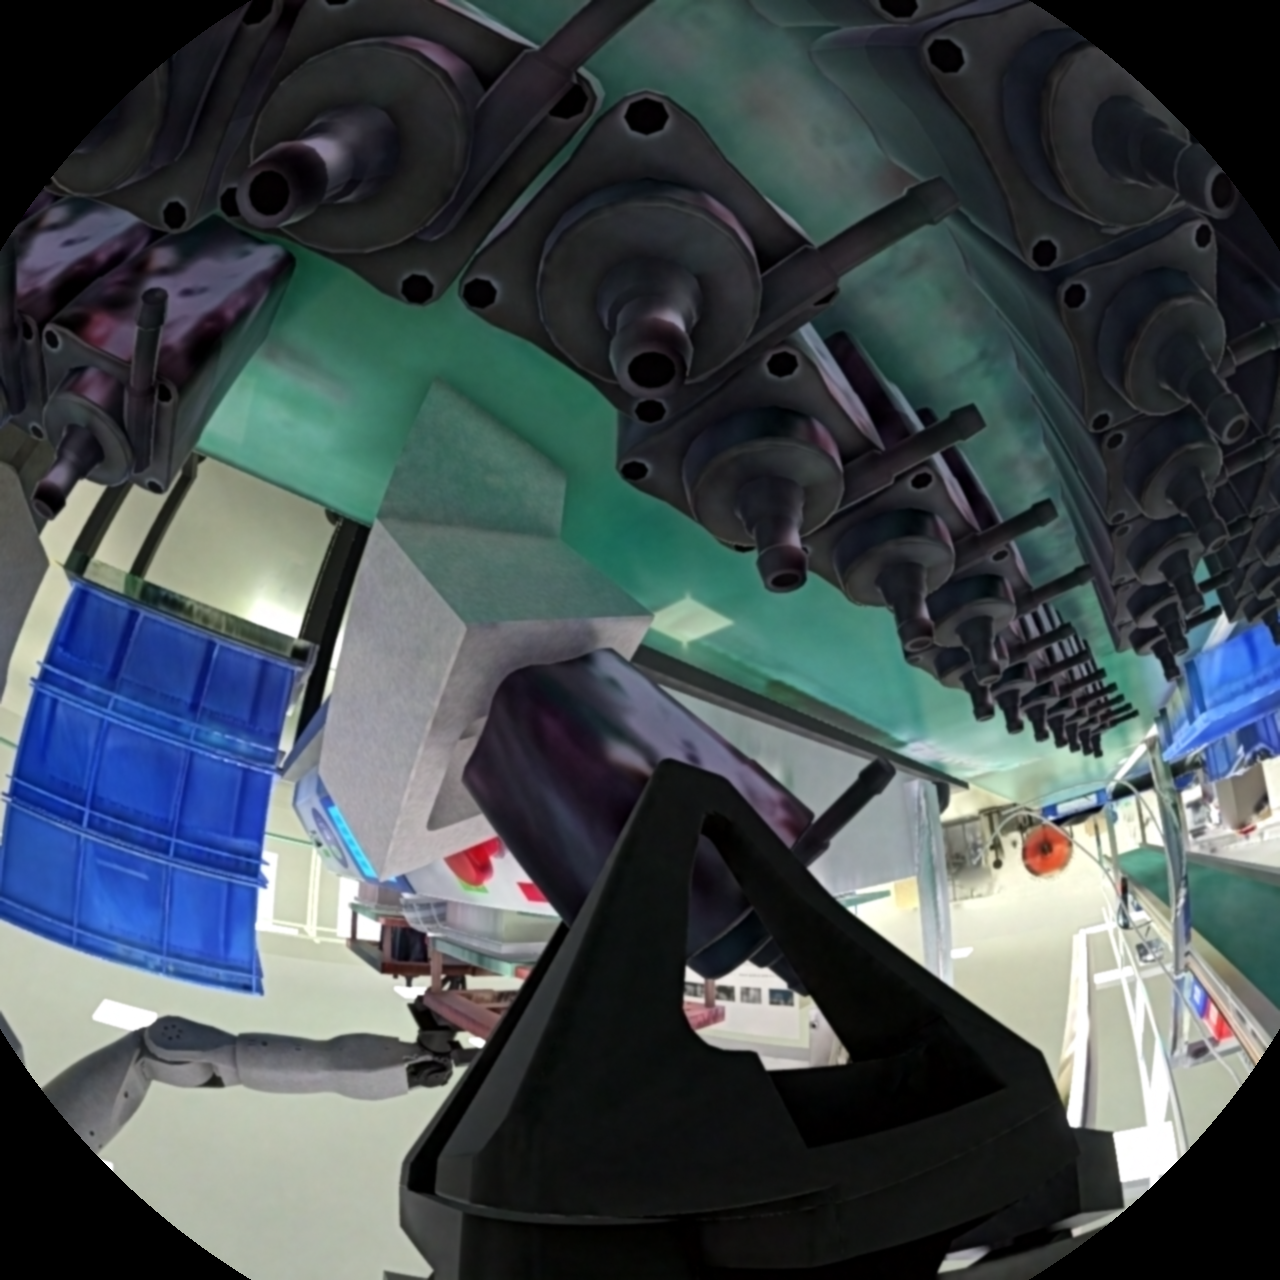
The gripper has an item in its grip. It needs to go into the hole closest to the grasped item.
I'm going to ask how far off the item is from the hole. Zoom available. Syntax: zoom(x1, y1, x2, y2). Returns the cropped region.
zoom(310, 400, 920, 1010)
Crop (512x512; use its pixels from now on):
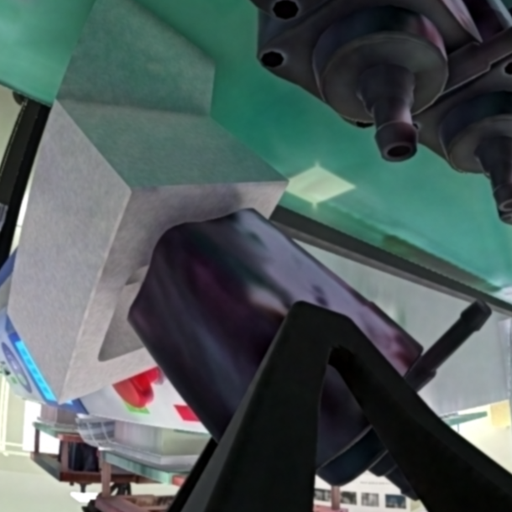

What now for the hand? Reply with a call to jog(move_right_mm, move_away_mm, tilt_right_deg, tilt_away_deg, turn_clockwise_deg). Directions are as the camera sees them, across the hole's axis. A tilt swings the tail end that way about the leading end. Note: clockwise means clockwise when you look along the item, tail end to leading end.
jog(-14.5, 18.5, 0, -3, 4)

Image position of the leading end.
(190, 263)

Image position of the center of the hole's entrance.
(164, 306)

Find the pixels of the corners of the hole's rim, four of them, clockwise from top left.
(130, 268), (235, 246), (187, 330), (94, 365)

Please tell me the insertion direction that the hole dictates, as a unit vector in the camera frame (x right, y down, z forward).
[-0.69, -0.59, 0.41]

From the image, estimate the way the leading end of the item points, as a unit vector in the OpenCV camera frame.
[-0.69, -0.62, 0.38]

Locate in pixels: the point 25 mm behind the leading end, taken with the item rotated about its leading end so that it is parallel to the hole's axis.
(248, 325)

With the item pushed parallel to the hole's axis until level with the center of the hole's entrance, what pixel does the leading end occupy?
(182, 254)
